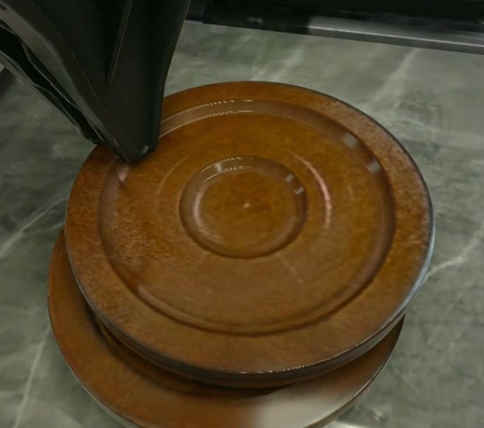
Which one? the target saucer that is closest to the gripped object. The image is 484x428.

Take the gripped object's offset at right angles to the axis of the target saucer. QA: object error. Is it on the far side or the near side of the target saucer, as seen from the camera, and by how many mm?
Far side, 12.8 mm
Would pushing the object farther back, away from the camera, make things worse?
Yes
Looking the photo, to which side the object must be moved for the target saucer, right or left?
Left
